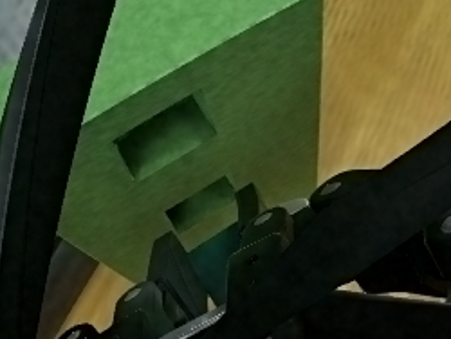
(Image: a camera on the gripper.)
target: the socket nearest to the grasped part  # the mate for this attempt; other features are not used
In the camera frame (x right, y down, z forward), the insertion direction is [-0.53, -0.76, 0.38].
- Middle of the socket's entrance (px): (202, 205)
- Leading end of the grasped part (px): (224, 241)
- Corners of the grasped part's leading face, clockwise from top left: (184, 254), (250, 211), (261, 229), (202, 267)
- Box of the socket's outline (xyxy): [161, 171, 239, 235]
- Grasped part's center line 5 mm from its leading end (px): (232, 253)
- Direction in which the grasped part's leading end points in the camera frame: [-0.53, -0.76, 0.37]
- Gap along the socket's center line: 18 mm
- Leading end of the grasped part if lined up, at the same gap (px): (228, 246)
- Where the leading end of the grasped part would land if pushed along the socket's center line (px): (198, 198)
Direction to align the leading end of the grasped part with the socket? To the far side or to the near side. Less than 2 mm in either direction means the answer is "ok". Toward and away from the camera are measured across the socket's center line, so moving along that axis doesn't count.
Far side
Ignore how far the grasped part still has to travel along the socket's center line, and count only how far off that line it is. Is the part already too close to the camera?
Yes
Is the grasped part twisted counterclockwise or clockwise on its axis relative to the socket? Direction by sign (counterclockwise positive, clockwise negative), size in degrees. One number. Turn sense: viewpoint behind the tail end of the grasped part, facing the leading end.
+4
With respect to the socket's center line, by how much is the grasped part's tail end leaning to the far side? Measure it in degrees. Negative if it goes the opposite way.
+1
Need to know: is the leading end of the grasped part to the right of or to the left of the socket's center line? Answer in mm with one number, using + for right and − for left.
0
